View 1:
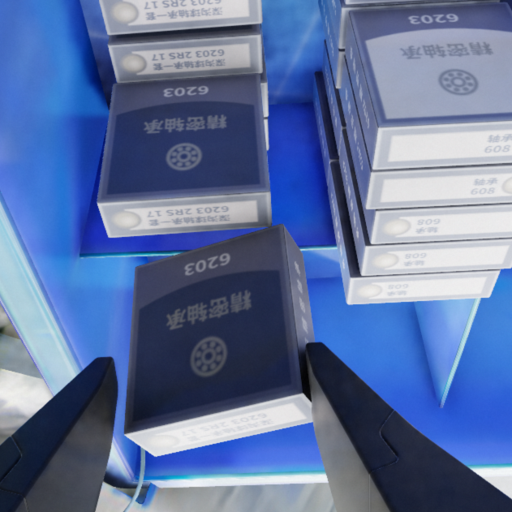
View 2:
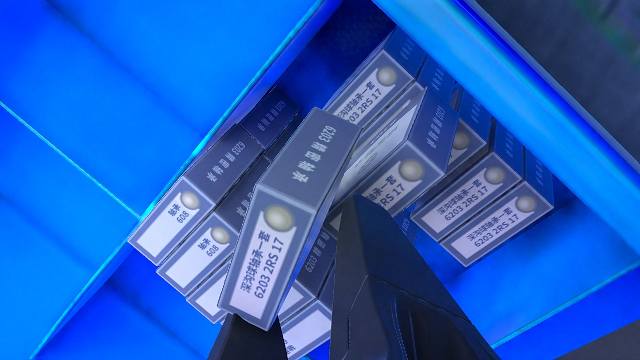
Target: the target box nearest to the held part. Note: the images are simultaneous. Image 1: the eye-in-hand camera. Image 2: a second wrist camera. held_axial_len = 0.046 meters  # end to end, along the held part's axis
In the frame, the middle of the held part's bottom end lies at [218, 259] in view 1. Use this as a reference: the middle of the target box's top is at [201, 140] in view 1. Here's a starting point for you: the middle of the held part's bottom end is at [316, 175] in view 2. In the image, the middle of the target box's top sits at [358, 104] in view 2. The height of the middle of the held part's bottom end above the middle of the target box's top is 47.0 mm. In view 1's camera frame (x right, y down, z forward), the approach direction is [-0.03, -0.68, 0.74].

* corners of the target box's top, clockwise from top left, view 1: [129, 127], [268, 118], [269, 152], [136, 160]
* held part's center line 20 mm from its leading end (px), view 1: [220, 325]
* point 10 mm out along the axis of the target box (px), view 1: [201, 163]
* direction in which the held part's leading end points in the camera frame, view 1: [-0.04, -0.66, 0.75]
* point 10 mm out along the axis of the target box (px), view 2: [351, 115]
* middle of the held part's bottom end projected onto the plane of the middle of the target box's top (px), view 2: [352, 116]
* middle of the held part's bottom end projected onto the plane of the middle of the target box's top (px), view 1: [215, 136]
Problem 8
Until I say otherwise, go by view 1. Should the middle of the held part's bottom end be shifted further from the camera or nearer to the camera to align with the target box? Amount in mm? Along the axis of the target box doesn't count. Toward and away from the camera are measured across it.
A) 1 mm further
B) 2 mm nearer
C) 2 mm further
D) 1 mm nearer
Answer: C
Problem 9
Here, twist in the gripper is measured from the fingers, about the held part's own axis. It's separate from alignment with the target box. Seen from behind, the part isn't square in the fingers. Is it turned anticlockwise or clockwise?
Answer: anticlockwise
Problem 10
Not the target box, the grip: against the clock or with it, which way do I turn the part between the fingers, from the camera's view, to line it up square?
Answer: with
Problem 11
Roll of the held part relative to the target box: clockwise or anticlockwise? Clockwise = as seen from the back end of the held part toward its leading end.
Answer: anticlockwise
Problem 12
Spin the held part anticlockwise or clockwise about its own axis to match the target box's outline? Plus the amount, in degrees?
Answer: clockwise, 20 degrees
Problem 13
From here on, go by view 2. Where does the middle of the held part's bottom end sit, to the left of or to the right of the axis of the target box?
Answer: left
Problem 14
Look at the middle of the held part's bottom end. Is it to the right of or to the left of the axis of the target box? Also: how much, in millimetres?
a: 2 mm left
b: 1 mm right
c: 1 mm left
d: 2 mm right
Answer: a
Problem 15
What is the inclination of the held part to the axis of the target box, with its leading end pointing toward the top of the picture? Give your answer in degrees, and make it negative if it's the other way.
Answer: 1
